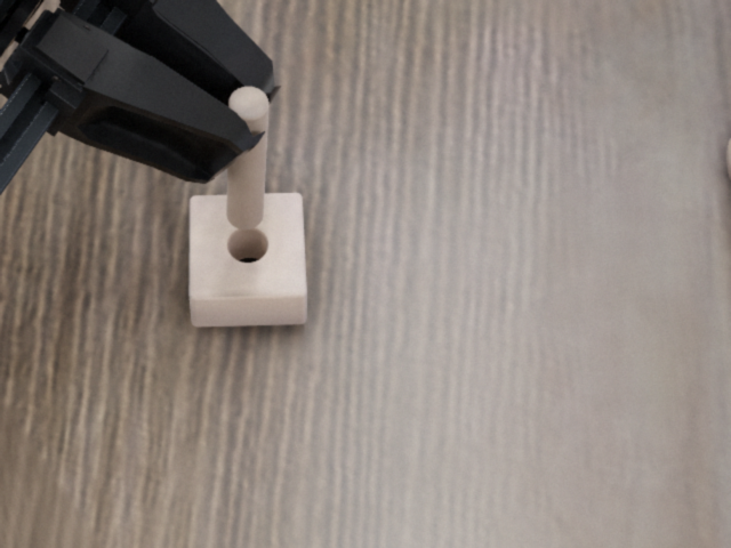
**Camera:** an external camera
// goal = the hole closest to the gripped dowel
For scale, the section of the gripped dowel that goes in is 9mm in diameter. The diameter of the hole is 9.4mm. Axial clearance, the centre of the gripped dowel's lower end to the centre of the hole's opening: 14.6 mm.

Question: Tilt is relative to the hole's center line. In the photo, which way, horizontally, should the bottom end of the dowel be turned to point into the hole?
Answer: Right
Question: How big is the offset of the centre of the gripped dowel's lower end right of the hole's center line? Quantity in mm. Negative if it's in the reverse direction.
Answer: -0.4
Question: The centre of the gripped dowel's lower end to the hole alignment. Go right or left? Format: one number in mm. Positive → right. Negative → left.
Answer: 0.4
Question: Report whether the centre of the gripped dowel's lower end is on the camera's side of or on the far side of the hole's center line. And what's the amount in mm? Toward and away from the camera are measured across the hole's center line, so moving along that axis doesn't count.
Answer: camera's side, 0.2 mm
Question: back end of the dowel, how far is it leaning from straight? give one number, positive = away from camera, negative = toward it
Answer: -2°
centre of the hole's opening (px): (247, 244)
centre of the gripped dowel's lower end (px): (244, 214)
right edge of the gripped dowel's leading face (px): (263, 213)
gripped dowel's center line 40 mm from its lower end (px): (250, 125)
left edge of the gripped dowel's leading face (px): (226, 214)
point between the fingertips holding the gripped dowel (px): (244, 136)
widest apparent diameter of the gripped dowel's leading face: 37 px
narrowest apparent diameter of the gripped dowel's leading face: 32 px
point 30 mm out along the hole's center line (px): (245, 179)
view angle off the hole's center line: 31°
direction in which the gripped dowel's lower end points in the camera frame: [-0.08, 0.47, 0.88]
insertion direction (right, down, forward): [-0.03, 0.50, 0.87]
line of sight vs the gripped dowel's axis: 30°
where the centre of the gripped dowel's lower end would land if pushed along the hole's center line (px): (246, 244)
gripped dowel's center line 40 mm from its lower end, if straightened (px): (241, 121)
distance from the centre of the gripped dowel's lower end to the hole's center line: 0.5 mm
